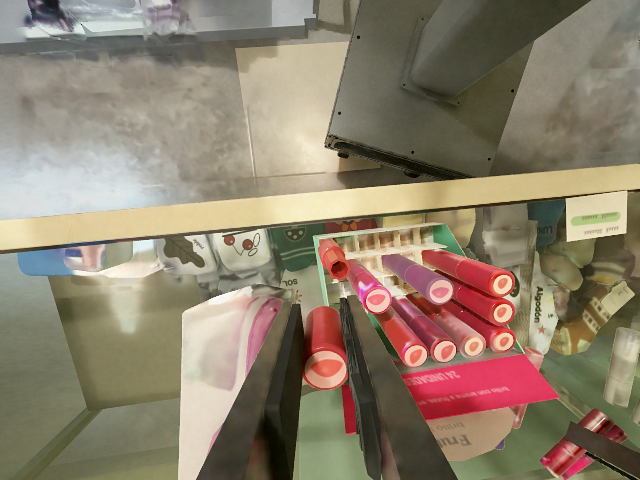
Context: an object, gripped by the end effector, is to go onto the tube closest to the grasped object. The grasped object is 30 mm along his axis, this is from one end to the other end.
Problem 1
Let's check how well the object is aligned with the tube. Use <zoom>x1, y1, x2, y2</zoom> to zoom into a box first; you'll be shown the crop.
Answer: <zoom>250, 230, 410, 390</zoom>
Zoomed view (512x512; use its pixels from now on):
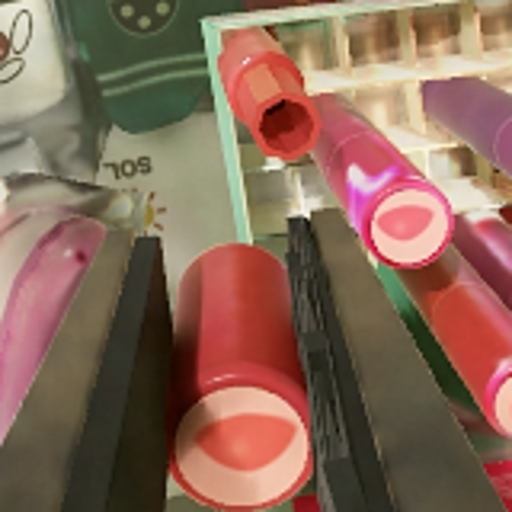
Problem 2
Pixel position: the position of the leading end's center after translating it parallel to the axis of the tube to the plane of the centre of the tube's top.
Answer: (222, 221)
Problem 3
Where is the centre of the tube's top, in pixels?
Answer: (286, 126)
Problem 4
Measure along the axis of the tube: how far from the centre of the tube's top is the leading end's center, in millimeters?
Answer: 26.4 mm
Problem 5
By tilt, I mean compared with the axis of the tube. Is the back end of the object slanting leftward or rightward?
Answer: It slants leftward.
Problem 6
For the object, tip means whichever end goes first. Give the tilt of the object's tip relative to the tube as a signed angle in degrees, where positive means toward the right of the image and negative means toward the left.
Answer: +4°
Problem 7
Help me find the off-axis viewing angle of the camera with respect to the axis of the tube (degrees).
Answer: 18 deg
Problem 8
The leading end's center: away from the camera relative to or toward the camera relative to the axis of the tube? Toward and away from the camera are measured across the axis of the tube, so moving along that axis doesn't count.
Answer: away
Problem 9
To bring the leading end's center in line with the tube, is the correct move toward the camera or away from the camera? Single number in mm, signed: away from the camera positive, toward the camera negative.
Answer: -13.1
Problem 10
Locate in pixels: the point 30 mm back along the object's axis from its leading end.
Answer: (241, 446)
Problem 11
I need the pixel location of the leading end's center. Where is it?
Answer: (235, 296)
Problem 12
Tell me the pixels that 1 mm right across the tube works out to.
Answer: 5.6
